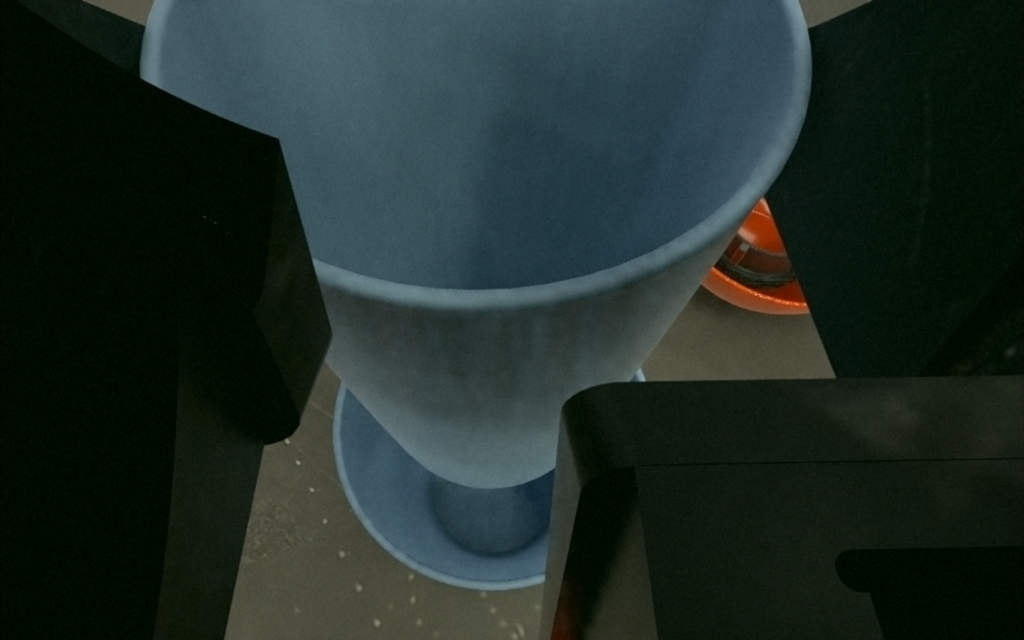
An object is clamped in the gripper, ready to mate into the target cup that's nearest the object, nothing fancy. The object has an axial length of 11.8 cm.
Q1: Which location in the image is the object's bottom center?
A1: (490, 385)
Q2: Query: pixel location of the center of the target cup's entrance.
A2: (494, 418)
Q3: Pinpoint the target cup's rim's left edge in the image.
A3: (340, 419)
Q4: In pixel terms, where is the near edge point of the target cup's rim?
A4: (495, 580)
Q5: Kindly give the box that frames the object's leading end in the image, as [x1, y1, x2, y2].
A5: [386, 295, 594, 489]
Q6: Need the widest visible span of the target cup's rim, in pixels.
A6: 306 px
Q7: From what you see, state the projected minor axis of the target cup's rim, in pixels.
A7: 297 px
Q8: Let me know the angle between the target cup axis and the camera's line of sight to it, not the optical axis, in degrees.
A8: 15 deg
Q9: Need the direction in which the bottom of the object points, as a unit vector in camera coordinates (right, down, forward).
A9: [-0.01, 0.46, 0.89]
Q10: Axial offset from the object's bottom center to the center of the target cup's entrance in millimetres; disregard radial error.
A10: Unclear from nearly end-on: roughly 0 to 10 mm. A look from the side would help.
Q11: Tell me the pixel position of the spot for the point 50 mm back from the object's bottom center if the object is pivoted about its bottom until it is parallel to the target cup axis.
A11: (489, 312)
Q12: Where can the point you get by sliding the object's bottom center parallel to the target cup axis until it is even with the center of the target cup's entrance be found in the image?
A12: (490, 390)
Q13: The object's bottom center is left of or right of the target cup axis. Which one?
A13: Left
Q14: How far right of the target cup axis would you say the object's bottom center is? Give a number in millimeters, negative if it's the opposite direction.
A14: -1.0
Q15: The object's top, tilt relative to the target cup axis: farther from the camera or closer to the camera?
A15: Farther
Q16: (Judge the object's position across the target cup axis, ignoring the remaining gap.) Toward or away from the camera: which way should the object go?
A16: Toward the camera
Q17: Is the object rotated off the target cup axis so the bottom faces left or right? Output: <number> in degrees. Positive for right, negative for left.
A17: 0
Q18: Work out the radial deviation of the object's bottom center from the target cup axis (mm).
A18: 7.9 mm
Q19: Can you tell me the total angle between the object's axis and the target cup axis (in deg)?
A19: 5 deg
